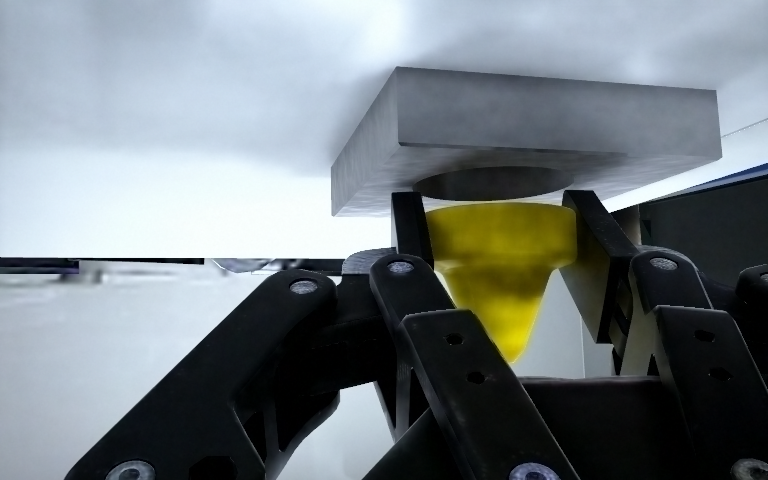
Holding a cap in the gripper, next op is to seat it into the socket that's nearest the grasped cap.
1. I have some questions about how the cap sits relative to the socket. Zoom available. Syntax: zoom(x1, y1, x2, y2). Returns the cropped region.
zoom(310, 130, 620, 440)
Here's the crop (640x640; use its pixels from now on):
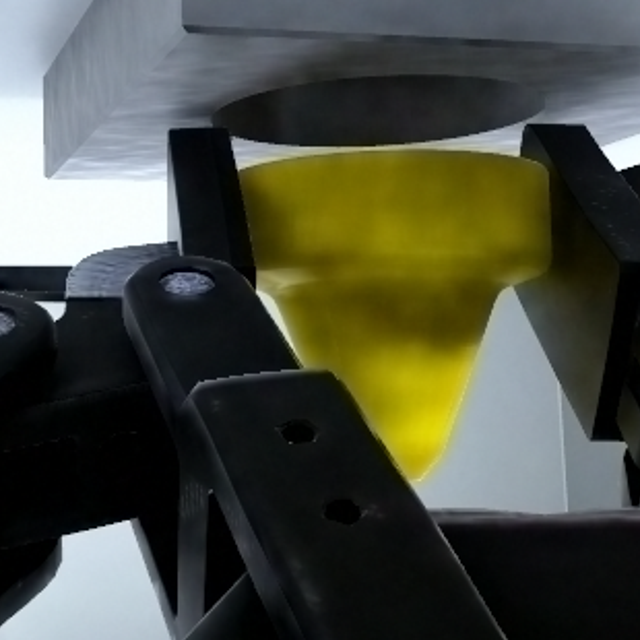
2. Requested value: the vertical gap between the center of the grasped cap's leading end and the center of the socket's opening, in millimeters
8.2 mm
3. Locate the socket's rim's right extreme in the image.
[546, 105]
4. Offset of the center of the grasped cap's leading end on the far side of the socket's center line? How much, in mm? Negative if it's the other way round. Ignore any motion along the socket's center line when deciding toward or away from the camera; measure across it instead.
-2.0
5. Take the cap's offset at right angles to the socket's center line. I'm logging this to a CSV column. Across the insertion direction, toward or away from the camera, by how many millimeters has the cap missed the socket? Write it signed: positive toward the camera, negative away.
2.0
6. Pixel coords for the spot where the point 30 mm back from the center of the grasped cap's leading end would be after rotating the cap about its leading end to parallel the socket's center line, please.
[392, 434]
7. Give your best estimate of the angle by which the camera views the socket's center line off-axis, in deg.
78°
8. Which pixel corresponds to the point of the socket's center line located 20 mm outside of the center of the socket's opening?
[383, 279]
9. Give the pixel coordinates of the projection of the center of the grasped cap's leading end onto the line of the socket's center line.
[379, 181]
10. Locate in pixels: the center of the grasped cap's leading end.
[380, 179]
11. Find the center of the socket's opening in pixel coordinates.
[376, 115]
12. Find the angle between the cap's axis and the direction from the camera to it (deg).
80°
